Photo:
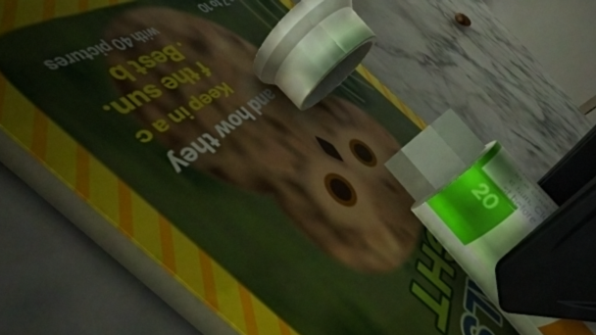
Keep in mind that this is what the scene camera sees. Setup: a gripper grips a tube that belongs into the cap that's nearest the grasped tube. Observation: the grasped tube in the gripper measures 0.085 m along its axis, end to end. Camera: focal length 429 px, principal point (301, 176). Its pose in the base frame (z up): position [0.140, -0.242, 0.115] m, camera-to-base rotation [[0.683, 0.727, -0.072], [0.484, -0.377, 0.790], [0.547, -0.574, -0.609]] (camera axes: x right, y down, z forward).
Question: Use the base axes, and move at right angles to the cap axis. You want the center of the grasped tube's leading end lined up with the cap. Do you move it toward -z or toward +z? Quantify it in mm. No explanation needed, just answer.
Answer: -z, 4.2 mm
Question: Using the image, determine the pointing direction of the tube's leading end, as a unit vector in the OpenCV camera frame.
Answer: [-0.64, -0.76, 0.12]
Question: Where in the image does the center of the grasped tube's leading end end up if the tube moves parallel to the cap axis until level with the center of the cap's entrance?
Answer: (349, 63)
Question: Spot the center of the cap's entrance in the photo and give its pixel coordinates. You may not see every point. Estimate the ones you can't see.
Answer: (338, 75)
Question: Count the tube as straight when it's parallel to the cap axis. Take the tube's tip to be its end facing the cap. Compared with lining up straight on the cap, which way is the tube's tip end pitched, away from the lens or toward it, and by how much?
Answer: Away from the lens, 4°
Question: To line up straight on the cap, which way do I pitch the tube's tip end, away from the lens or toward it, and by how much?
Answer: Toward the lens, 4°
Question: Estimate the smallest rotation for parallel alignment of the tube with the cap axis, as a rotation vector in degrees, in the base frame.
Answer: [0, 1, 4]
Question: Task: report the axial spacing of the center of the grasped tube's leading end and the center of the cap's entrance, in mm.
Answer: 27.3 mm
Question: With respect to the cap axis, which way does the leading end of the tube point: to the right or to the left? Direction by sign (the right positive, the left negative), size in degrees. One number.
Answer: 1
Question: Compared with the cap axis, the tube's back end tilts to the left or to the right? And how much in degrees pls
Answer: left, 1 degree
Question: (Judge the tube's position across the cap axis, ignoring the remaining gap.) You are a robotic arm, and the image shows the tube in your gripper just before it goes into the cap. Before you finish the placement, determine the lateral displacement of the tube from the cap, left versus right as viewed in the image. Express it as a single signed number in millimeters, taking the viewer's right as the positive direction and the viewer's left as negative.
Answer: +4.4 mm
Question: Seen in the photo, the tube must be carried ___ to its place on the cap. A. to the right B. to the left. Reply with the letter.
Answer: B
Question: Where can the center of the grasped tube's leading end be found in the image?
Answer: (416, 136)
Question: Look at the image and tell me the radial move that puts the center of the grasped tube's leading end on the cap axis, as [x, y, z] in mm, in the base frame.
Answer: [-0.1, -1.4, -4.2]
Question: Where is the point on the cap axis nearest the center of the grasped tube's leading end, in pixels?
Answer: (404, 147)
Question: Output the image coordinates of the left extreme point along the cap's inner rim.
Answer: (305, 106)
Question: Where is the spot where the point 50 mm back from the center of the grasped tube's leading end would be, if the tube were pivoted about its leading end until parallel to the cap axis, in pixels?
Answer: (544, 274)
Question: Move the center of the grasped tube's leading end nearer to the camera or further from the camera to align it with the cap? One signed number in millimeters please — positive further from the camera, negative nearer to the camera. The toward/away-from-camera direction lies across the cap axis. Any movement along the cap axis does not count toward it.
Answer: 0.4
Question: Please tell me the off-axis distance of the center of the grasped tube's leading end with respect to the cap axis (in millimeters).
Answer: 4.4 mm
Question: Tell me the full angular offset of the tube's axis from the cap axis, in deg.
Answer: 4 degrees
